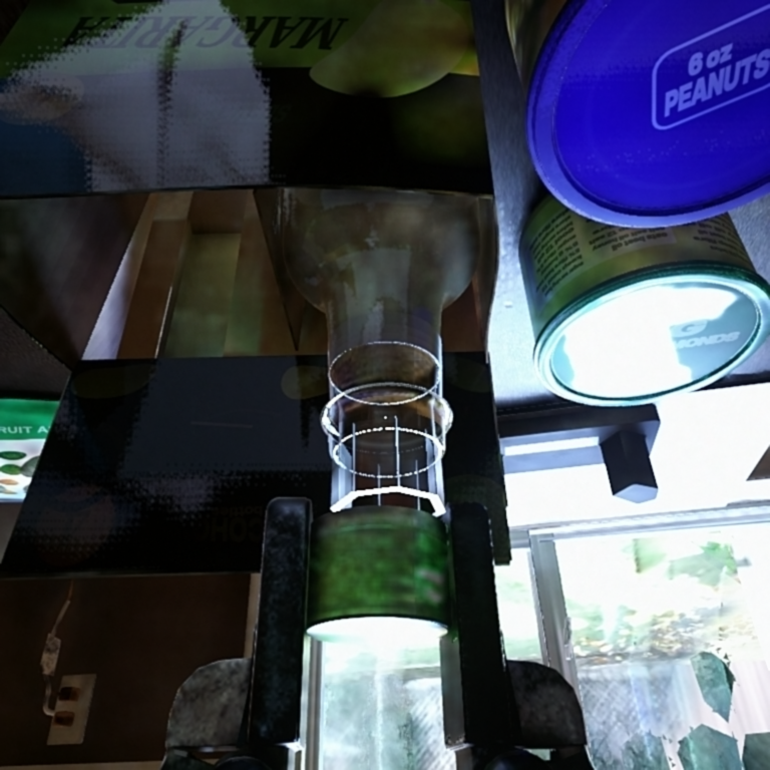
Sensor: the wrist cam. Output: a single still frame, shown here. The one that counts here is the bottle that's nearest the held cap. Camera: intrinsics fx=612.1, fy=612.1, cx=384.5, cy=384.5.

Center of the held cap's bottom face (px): (377, 531)
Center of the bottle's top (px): (388, 510)
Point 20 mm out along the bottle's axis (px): (391, 627)
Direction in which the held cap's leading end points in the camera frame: [-0.01, -0.84, 0.54]
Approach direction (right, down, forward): [-0.02, -0.84, 0.54]
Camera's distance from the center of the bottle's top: 11.2 cm
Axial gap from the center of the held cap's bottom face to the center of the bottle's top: 2.1 mm
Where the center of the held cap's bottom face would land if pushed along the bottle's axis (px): (376, 519)
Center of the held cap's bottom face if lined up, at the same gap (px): (389, 521)
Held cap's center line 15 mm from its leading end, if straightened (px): (378, 615)
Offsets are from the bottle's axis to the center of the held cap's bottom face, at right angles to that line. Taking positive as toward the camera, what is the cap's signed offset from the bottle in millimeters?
-4.7 mm
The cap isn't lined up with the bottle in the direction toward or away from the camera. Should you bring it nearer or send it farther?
Nearer
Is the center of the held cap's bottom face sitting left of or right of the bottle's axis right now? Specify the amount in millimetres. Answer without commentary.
Left, 2.2 mm
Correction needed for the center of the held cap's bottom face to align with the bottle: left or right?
Right
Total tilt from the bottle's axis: 0.6 degrees
